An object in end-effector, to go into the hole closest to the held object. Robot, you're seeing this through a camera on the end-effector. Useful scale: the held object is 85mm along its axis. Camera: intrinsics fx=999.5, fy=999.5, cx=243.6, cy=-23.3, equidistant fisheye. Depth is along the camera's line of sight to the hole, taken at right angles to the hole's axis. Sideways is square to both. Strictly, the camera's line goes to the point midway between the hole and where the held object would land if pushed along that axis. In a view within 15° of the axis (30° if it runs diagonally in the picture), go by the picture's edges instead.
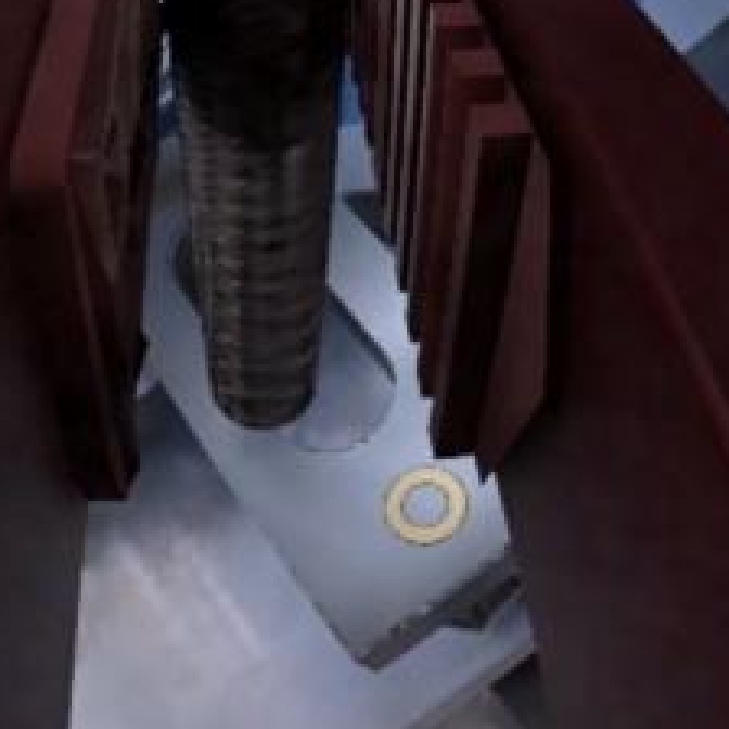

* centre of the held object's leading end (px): (263, 381)
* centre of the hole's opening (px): (277, 319)
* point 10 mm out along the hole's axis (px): (260, 290)
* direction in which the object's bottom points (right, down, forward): [0.02, 0.73, 0.69]
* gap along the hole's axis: 8 mm
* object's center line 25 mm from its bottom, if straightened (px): (207, 302)
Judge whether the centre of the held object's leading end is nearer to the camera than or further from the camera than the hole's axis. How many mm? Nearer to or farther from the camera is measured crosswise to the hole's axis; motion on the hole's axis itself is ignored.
nearer, 12 mm
